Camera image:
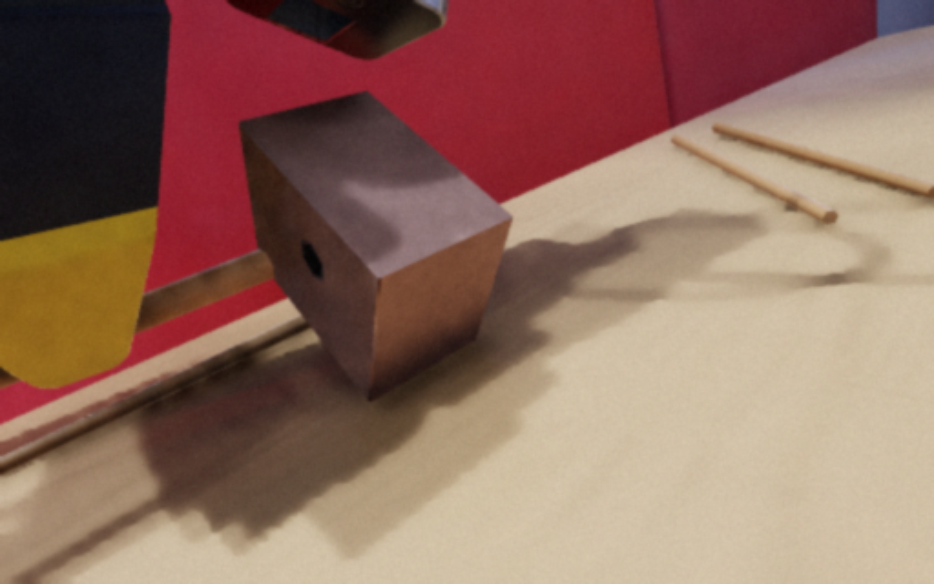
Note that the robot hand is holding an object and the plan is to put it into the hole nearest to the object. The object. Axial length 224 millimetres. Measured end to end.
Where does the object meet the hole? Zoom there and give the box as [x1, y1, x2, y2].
[160, 110, 360, 310]
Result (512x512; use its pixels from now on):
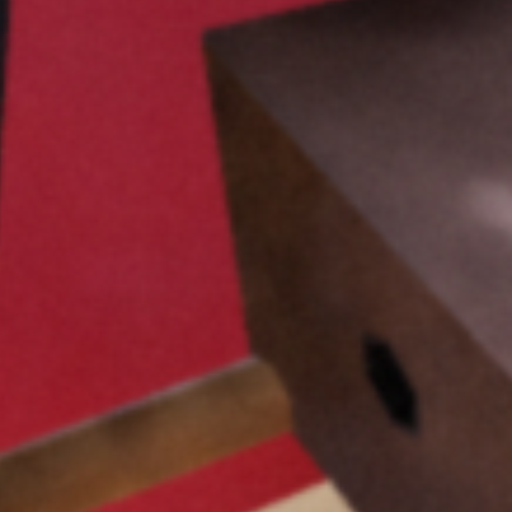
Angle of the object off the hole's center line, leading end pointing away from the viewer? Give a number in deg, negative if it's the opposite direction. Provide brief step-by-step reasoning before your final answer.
Leading end at x=273, y=392
10 mm back along its center line: x=167, y=434
If it were straight, that would be at x=167, y=433
The difference has a component of 0.3 px toward the viewer
At about 2.31 px/mm, that's 0.3 / 2.31 = 0.1 mm
Its tail end leans asin(0.1 / 10) = 1° that way, so its leading end points away from the viewer
So: +1
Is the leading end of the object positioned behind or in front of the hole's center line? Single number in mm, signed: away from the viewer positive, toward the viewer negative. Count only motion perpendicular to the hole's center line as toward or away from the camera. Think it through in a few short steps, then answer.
Leading end at x=273, y=392, hole at x=391, y=384
Gap along the axis ≈ 10.1 mm
Pushed straight in, it lands at x=372, y=354
Its miss has a component of 4.8 px away from the viewer
Scale that way ≈ 3.49 px/mm
Offset = 4.8 / 3.49 = 1.4 mm
So: +1.4
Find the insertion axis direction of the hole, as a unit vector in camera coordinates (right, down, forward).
[0.75, -0.40, 0.53]
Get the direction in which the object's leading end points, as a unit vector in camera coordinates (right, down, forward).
[0.74, -0.40, 0.54]
